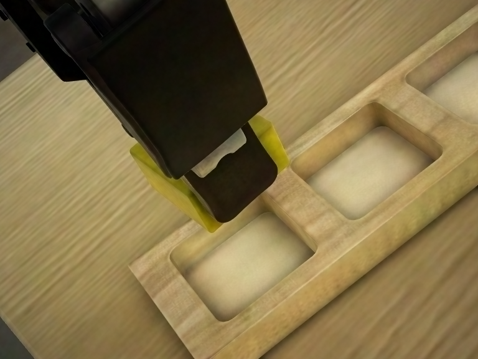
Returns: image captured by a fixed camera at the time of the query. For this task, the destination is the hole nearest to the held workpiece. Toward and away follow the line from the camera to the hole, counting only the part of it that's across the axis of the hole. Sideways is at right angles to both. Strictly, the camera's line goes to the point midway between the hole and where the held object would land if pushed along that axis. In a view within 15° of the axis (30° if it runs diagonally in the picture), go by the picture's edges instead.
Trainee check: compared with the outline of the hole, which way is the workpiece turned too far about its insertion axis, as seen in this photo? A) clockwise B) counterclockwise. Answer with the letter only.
B
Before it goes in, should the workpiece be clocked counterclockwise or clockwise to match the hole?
clockwise
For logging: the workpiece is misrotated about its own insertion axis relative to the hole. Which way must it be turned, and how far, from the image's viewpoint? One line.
clockwise 8 degrees
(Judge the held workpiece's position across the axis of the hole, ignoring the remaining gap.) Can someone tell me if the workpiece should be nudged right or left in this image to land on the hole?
It should be nudged left.
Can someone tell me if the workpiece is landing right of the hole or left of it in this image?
It's landing right of it.
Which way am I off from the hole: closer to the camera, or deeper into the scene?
Closer to the camera.
